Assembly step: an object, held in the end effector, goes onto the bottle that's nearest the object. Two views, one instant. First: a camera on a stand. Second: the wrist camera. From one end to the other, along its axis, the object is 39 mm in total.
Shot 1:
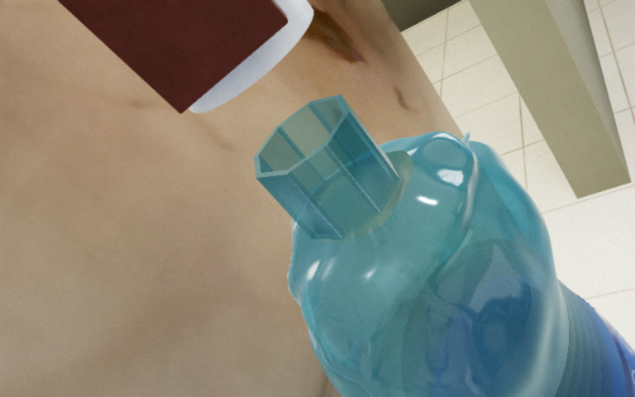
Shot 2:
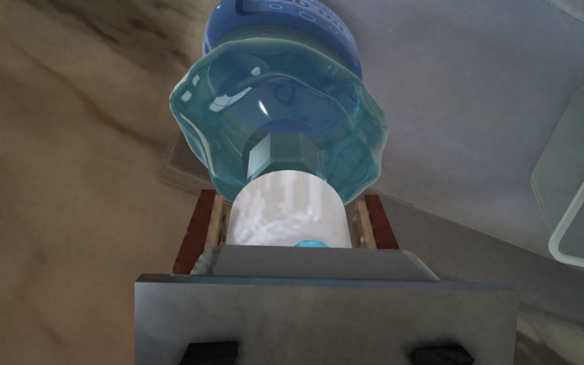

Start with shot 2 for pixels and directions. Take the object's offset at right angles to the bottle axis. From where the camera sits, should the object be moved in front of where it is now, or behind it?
behind

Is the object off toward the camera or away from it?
toward
